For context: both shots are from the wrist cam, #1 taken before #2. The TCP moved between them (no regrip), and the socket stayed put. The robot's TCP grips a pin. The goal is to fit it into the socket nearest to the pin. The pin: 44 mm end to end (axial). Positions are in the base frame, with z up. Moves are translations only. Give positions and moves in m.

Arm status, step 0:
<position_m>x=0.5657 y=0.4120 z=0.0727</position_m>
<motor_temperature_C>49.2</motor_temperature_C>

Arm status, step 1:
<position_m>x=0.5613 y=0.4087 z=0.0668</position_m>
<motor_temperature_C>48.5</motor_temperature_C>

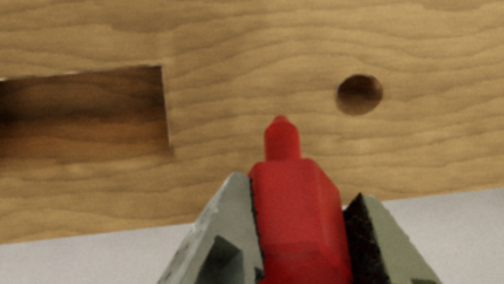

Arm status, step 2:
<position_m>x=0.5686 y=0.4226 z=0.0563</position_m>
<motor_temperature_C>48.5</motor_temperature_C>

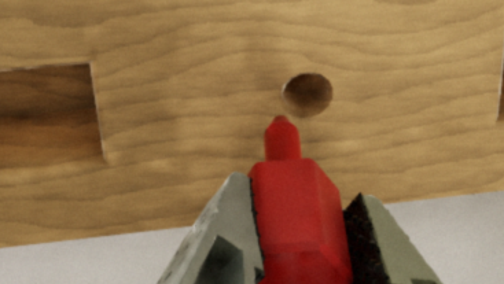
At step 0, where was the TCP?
x=0.5657 y=0.4120 z=0.0727
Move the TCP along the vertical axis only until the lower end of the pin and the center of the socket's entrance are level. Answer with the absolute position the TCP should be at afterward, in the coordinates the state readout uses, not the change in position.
x=0.5686 y=0.4226 z=0.0524
